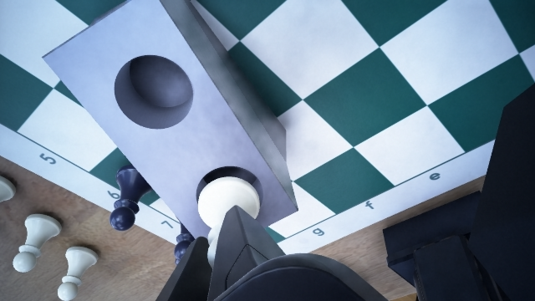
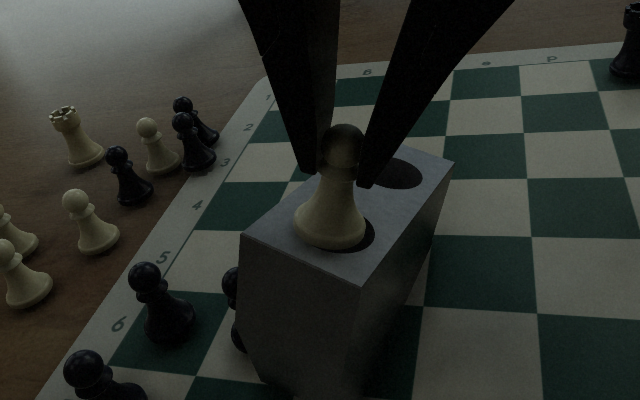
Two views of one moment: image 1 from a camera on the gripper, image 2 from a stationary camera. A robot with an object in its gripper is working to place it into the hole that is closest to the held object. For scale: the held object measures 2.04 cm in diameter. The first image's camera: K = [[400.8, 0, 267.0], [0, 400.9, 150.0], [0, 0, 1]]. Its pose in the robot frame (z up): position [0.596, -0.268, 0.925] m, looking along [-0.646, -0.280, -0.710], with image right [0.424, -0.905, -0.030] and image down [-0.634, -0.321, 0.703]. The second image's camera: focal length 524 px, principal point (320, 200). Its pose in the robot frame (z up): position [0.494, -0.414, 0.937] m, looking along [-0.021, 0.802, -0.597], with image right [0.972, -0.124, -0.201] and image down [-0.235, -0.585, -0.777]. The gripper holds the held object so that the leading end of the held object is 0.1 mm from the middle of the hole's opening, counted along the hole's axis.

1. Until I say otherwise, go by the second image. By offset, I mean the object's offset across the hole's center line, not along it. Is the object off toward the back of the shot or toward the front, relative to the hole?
Toward the front
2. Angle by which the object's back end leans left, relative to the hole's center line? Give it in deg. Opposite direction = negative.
0
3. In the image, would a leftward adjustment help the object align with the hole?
No
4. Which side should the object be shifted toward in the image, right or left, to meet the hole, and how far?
Right, 2.1 mm
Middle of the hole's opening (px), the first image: (230, 195)
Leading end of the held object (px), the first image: (229, 201)
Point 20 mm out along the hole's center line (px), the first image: (229, 232)
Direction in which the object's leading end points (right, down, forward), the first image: [-0.08, -0.44, 0.90]
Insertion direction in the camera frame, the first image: [-0.08, -0.44, 0.89]
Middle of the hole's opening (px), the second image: (335, 228)
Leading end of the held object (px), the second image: (328, 229)
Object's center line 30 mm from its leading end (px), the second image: (345, 134)
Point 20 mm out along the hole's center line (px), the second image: (346, 167)
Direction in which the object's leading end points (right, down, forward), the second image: [-0.13, 0.83, 0.54]
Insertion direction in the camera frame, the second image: [-0.13, 0.83, 0.54]
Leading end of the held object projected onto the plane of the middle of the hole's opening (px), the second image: (328, 229)
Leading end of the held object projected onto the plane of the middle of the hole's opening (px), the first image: (229, 201)
